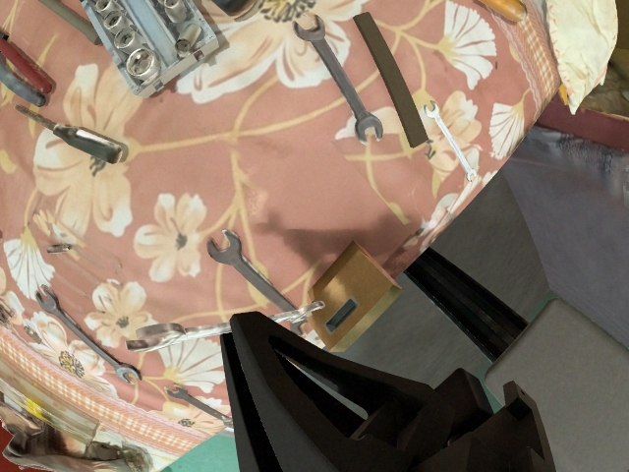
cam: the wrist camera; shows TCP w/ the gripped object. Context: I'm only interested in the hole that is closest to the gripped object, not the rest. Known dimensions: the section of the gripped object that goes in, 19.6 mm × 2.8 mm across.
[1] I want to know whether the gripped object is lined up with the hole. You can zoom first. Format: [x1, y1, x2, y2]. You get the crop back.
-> [260, 250, 370, 360]
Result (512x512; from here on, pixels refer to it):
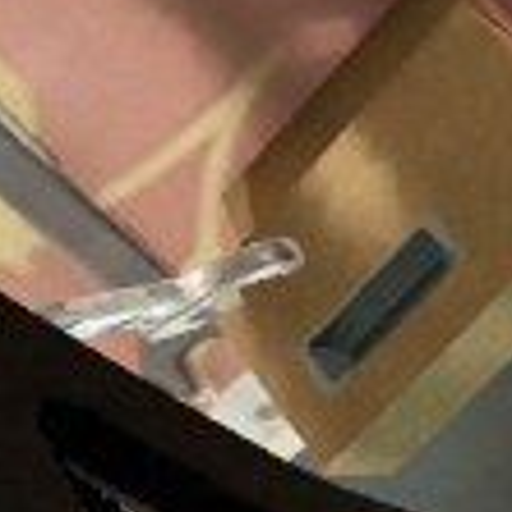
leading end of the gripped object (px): (263, 279)
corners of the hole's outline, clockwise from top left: (422, 223), (455, 261), (333, 386), (304, 347)
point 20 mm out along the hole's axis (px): (295, 287)
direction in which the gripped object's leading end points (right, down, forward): [0.53, 0.10, 0.84]
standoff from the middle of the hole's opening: 26.2 mm
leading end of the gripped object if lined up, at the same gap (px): (266, 281)
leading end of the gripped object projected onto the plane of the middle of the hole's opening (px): (375, 304)
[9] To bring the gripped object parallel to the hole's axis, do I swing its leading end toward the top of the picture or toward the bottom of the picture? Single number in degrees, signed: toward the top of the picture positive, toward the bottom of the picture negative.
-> -13.9
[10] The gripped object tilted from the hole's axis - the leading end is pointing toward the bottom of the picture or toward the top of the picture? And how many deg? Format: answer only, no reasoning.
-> 13.9 degrees up
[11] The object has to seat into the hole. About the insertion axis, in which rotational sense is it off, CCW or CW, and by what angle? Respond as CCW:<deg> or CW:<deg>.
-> CW:15.8
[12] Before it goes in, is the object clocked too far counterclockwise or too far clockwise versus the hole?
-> clockwise
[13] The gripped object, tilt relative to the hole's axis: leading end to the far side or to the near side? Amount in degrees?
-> 5.7 degrees to the far side
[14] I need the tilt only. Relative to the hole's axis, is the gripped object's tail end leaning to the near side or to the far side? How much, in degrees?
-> 5.7 degrees to the near side
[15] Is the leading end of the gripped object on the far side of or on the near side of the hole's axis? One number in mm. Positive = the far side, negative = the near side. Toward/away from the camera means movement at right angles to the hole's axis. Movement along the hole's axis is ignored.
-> 0.5
